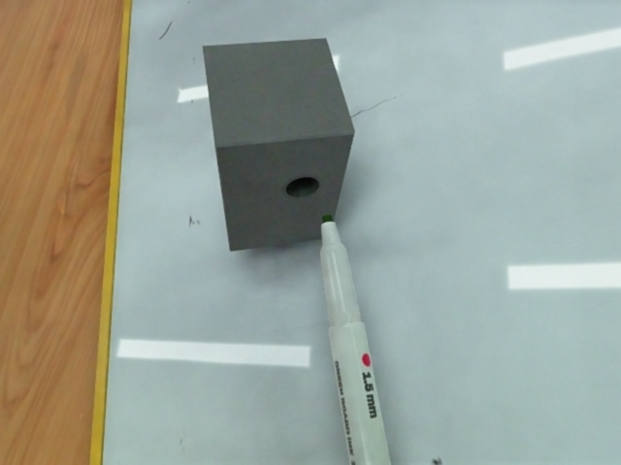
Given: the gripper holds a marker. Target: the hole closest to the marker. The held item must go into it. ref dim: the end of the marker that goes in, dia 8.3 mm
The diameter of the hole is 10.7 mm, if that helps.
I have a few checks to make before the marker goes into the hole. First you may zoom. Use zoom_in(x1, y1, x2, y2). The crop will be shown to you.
zoom_in(230, 110, 420, 300)
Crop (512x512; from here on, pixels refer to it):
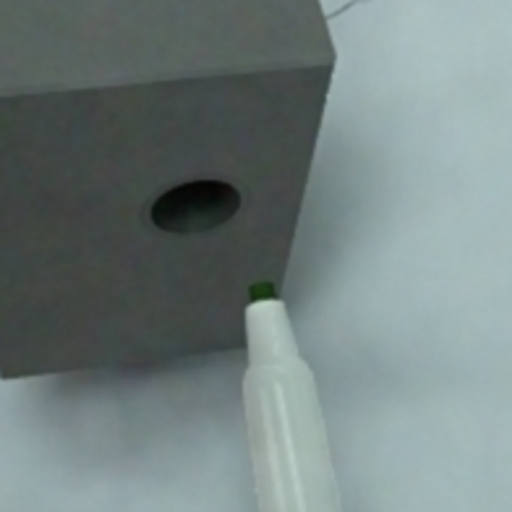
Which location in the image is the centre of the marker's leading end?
[261, 287]
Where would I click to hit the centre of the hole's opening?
[195, 207]
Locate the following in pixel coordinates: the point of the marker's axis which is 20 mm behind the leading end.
[291, 461]
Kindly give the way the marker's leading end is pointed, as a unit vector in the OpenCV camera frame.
[-0.15, -0.92, 0.35]
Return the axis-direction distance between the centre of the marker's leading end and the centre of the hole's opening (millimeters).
13.5 mm
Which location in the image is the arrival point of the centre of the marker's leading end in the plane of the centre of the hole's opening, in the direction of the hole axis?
[236, 187]
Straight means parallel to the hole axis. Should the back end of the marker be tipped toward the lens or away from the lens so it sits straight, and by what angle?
Toward the lens, 7°
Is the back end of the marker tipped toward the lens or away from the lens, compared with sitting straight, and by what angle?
Away from the lens, 7°
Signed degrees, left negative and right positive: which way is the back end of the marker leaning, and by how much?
-3°
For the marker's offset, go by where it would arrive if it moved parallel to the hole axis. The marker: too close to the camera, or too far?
Too close
